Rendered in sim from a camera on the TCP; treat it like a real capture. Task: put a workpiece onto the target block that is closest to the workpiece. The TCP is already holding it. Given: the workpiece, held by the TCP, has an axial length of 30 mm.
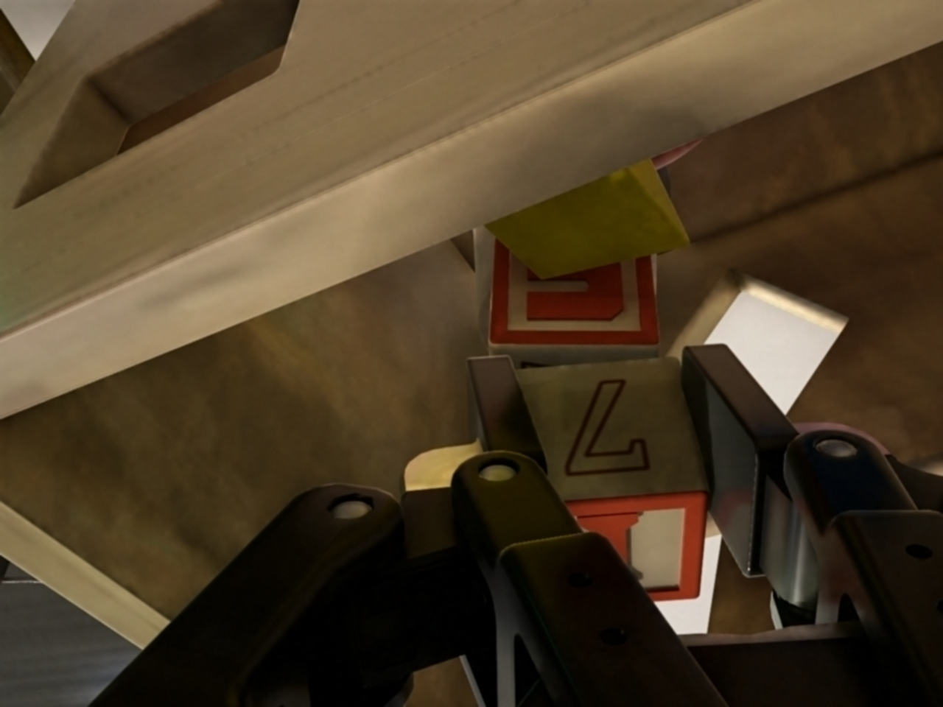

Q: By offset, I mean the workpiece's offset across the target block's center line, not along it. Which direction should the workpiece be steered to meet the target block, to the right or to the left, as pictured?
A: It should be steered to the left.
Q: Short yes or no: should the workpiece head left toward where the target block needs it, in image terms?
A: Yes
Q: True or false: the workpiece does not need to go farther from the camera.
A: True
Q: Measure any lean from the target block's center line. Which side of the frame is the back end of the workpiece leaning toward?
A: Right
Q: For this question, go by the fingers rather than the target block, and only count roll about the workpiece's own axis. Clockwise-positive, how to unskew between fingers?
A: +6°
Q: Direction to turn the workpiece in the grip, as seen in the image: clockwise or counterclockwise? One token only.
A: clockwise
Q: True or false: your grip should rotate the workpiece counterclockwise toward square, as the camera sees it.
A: False
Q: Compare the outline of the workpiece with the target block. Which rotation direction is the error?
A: Counterclockwise
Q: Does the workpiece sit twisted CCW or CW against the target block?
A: It sits twisted 3° CCW.
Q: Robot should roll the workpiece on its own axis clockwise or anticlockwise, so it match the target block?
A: clockwise
